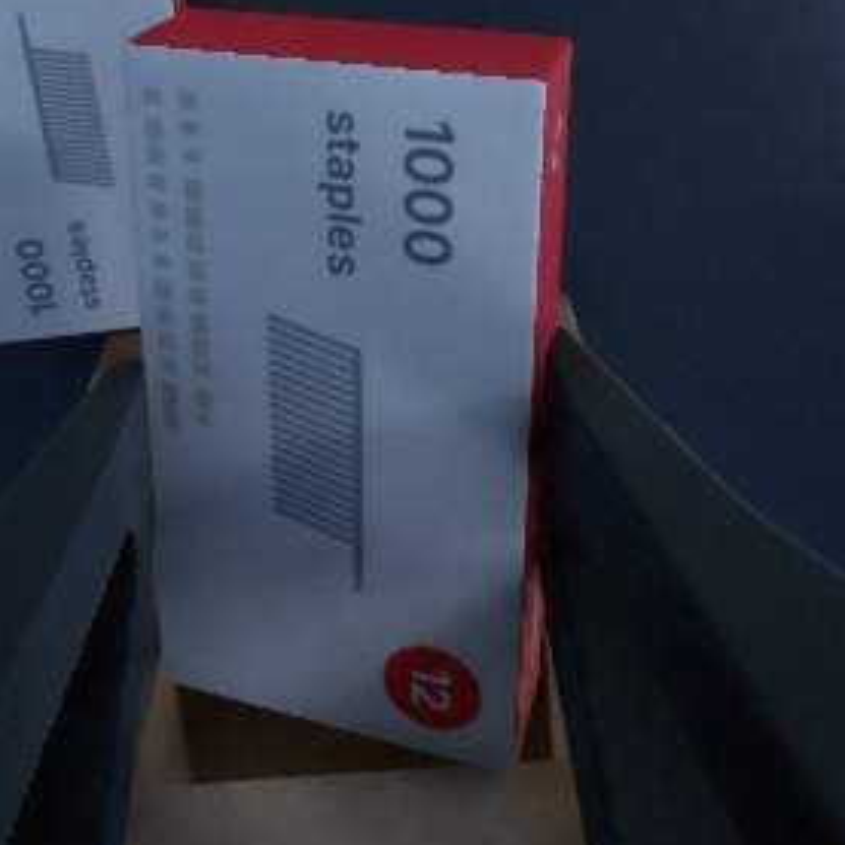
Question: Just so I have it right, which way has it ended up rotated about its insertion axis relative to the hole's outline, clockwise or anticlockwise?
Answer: Clockwise

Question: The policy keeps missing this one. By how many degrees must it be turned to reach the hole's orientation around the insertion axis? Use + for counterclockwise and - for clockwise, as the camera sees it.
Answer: 18°

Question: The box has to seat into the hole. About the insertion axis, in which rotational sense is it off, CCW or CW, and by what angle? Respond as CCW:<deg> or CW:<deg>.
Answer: CW:18

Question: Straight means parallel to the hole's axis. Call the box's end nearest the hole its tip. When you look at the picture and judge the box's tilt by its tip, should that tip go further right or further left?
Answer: The tip should go further right.

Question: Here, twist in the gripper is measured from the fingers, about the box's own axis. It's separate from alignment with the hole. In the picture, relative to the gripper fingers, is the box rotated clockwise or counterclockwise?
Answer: It's rotated clockwise.

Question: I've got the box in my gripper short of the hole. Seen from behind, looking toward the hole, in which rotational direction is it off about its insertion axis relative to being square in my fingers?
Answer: Clockwise

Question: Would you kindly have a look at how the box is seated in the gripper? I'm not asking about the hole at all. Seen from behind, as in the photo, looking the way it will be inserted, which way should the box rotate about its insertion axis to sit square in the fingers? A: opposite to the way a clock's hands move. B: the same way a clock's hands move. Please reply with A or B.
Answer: A
